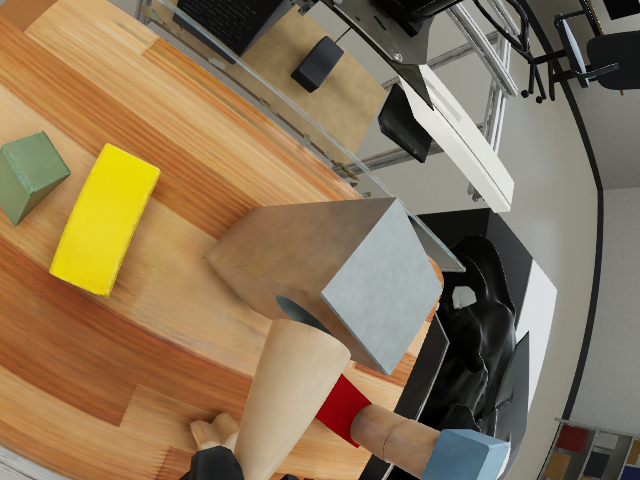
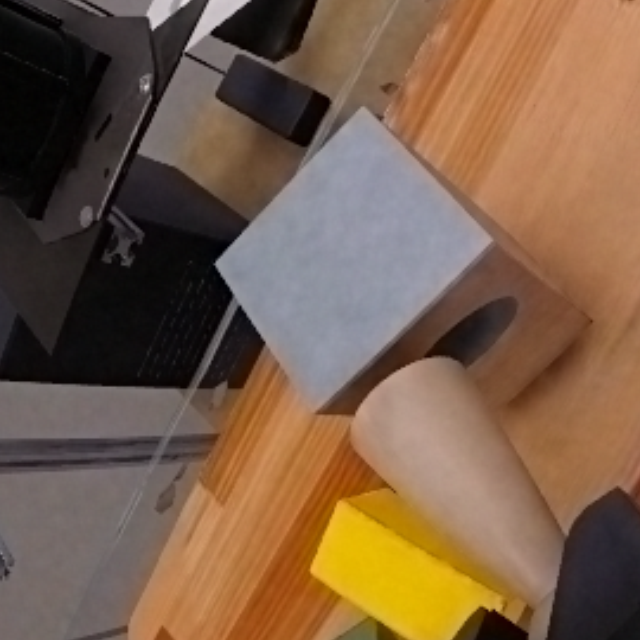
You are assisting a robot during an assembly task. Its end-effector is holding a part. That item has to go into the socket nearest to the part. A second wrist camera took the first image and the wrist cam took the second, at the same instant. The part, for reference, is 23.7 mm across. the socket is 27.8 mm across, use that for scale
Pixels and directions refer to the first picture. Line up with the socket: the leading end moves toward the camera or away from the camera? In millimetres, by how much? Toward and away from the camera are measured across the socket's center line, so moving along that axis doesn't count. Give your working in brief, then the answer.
The first picture: leading end at (310, 341), socket at (305, 321)
The second picture: leading end at (410, 409), socket at (465, 345)
Let g be the gap along the axis, d the offset away from the first picture's camera, and s the offset to the right in the first picture
s ≈ 5.1 mm
In the first picture it looks 3.5 mm out along the axis: 0.98 g + 0.2 d = 3.5
In the second picture it looks -14.5 mm across the axis (right is positive): 0.75 d + 0.66 s = -14.5
Solving: g = 8.4 mm, d = -23.8 mm
Final answer: away, 23.8 mm
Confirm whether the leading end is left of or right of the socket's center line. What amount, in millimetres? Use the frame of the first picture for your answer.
right, 5.1 mm
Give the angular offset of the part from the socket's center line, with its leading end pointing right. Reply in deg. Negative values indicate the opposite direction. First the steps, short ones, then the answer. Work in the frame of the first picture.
Leading end at (310, 341)
30 mm back along its center line: (264, 440)
If it were straight, that would be at (240, 424)
The difference has a component of 27.4 px right
At about 3.87 px/mm, that's 27.4 / 3.87 = 7.1 mm
Its tail end leans asin(7.1 / 30) = 14° that way, so its leading end points left
Final answer: -14
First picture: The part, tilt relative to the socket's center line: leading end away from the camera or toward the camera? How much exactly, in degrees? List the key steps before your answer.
If it were straight, the part would be seen about 80° from end-on
It's seen about 72° from end-on
Its tail end leans 80 - 72 = 8° toward the camera, so its leading end points away from the camera
Final answer: away, 8°
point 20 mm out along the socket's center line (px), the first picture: (269, 364)
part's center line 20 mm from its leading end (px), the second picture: (476, 491)
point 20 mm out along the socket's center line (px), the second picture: (529, 418)
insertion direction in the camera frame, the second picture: [-0.58, -0.65, 0.48]
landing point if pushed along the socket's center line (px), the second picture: (381, 372)
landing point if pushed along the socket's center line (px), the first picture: (328, 318)
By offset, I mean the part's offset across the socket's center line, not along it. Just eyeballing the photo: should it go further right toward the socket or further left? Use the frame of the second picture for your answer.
It should go further right.
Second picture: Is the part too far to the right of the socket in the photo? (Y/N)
N
